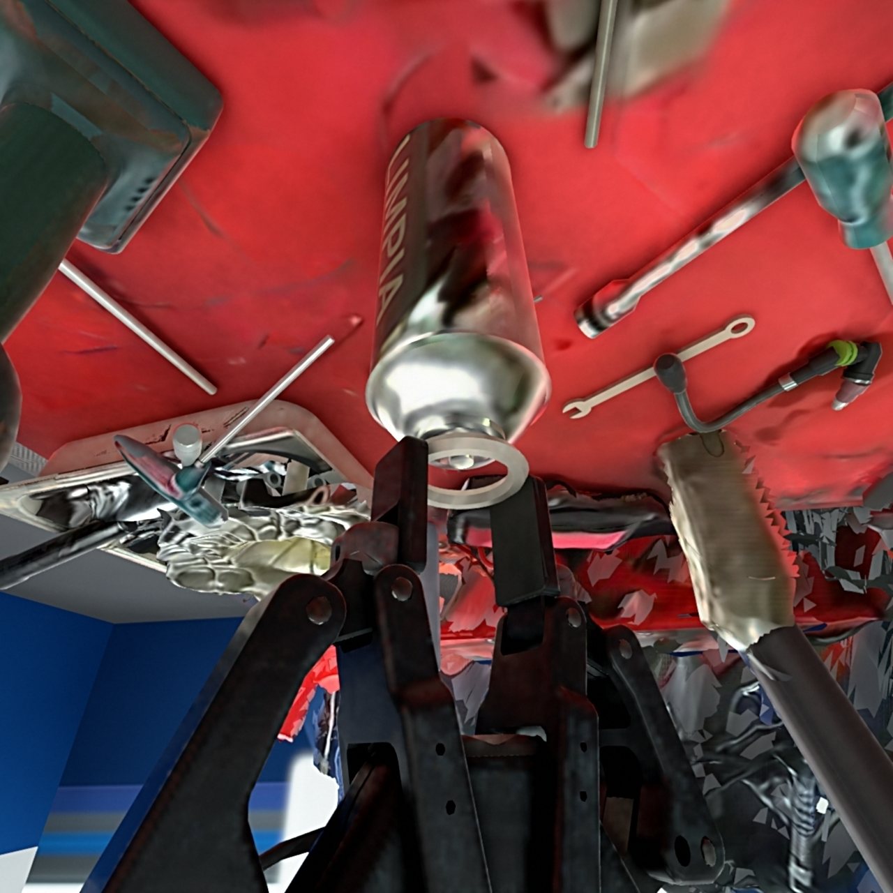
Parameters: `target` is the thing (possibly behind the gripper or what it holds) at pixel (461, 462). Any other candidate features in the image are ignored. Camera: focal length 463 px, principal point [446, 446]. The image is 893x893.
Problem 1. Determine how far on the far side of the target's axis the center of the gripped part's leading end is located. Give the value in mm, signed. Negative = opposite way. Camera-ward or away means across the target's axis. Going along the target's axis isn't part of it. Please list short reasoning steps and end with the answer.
Leading end at [462, 466], target at [461, 462]
Gap along the axis ≈ 3.8 mm
Pushed straight on, it lands at [461, 456]
Its miss has a component of 6.0 px toward the camera
Scale that way ≈ 1.56 px/mm
Offset = 6.0 / 1.56 = 3.8 mm
Answer: -3.8
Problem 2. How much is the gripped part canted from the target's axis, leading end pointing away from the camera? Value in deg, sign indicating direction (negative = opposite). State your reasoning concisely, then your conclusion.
If it were straight, the gripped part would be seen about 60° from end-on
It's seen about 59° from end-on
Its back end leans 60 - 59 = 1° toward the camera, so its leading end points away from the camera
Answer: +1
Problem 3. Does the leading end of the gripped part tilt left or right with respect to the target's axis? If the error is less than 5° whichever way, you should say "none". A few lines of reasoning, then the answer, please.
Leading end at [462, 466]
10 mm back along its center line: [463, 495]
If it were straight, that would be at [463, 495]
The difference has a component of 0.3 px left
At about 3.27 px/mm, that's 0.3 / 3.27 = 0.1 mm
Its back end leans asin(0.1 / 10) = 1° that way, so its leading end points right
Answer: none
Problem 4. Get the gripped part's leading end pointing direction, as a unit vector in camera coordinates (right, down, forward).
[-0.01, -0.84, 0.55]
